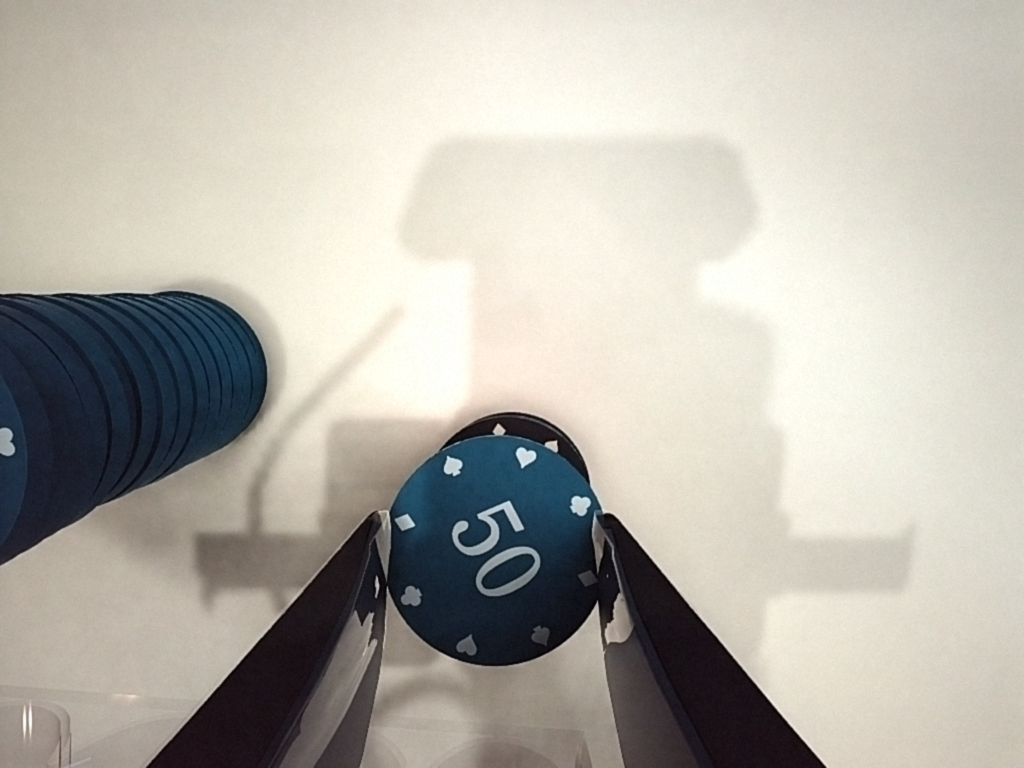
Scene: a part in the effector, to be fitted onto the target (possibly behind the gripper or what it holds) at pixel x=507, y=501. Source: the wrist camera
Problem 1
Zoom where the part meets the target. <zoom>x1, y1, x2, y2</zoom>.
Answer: <zoom>360, 360, 720, 720</zoom>
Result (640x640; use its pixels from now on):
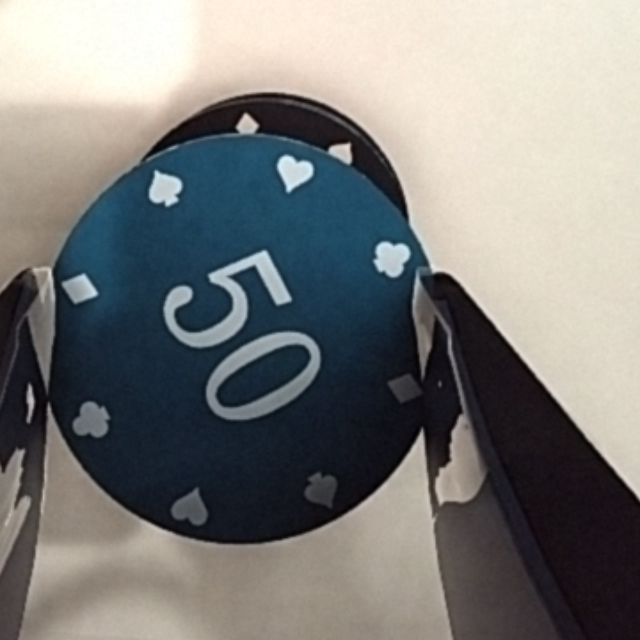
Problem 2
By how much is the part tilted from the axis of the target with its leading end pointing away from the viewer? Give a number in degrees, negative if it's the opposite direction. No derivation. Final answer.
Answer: 6
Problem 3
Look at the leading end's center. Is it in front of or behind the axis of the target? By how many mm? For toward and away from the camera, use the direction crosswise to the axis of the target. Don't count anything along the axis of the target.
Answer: Behind, 0.2 mm
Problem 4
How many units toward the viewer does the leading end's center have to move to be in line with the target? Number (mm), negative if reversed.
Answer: 0.2
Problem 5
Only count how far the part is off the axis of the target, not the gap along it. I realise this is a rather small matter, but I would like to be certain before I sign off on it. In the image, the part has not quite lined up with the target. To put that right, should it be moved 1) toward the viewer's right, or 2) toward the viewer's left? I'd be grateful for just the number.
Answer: 1
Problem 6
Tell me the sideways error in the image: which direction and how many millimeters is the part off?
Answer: Left, 1.6 mm
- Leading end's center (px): (243, 327)
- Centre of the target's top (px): (261, 252)
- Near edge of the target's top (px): (268, 101)
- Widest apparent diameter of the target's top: 303 px
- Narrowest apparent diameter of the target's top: 292 px
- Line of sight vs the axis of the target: 20°
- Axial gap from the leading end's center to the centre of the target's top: 20.5 mm
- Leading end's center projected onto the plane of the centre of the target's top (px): (248, 253)
